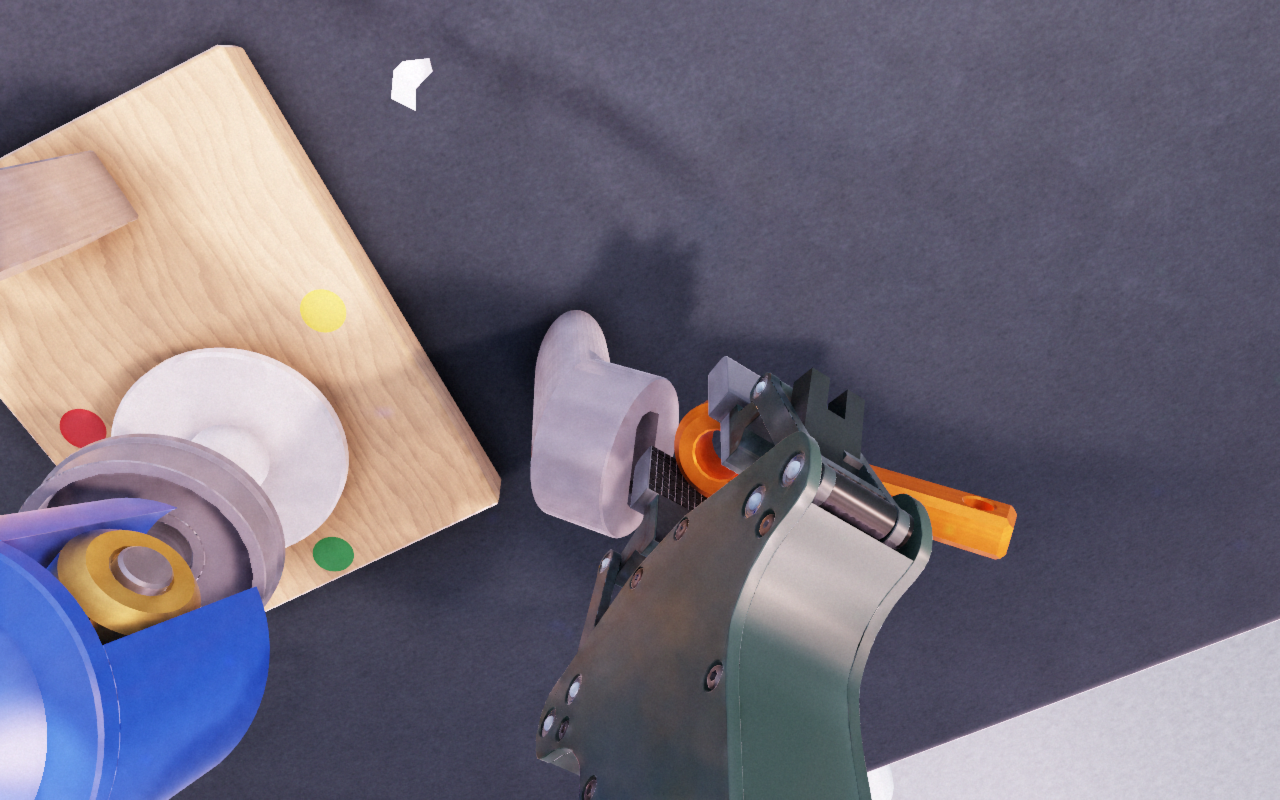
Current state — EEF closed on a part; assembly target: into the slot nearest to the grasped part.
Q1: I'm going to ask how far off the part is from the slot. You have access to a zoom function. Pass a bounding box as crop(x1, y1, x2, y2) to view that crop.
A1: crop(590, 180, 1070, 660)
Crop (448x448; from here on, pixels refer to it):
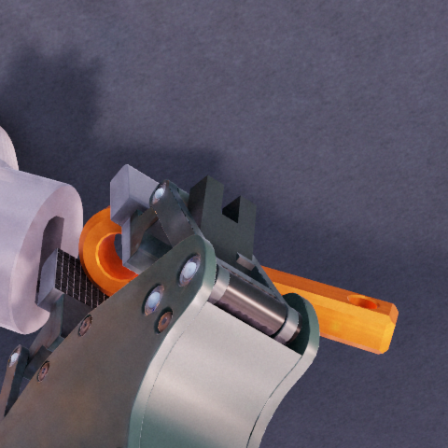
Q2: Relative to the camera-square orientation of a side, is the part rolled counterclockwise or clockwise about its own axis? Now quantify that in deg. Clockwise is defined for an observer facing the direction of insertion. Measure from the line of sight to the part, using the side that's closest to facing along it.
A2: 22° counterclockwise
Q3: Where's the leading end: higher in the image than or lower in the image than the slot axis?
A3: higher
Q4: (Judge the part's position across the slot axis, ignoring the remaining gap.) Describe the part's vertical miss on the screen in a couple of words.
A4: Too far up
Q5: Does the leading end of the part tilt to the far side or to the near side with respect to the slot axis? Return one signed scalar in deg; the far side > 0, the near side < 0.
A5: 1
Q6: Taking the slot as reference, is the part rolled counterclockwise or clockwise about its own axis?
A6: clockwise
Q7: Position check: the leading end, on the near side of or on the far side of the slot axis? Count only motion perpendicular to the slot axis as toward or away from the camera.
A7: near side
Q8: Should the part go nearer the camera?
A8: No
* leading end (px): (84, 237)
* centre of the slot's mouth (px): (49, 260)
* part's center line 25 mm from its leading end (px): (169, 263)
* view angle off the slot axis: 68°
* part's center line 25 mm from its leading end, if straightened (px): (170, 263)
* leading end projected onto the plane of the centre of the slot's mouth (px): (53, 228)
